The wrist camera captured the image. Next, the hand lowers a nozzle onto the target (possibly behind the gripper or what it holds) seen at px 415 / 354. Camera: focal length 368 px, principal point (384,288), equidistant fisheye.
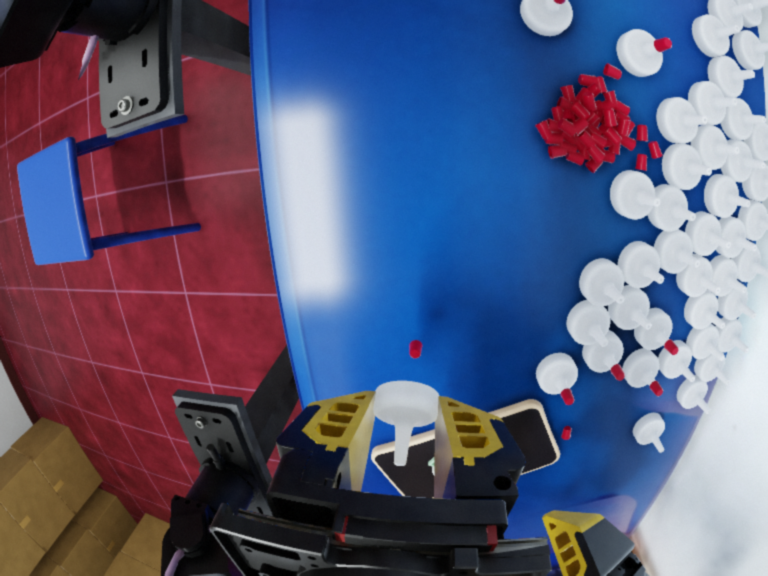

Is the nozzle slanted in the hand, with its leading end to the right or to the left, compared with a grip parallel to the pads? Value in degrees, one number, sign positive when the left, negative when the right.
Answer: -1
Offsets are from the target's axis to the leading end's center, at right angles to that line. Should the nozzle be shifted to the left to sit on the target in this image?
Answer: No
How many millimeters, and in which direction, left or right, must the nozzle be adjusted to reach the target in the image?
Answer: 2.0 mm, right
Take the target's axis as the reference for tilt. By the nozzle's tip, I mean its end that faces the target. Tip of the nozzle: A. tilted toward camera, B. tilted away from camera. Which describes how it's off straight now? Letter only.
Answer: A
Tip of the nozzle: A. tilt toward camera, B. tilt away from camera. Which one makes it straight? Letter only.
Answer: B
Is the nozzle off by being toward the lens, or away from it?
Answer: Toward the lens, 4.3 mm.
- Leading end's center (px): (407,395)
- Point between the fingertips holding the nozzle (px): (406,402)
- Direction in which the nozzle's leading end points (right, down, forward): [0.12, -0.74, 0.66]
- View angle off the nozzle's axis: 65 degrees
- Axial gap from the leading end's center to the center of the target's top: 46.7 mm
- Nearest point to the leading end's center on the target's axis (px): (410,402)
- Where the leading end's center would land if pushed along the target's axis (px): (412,348)
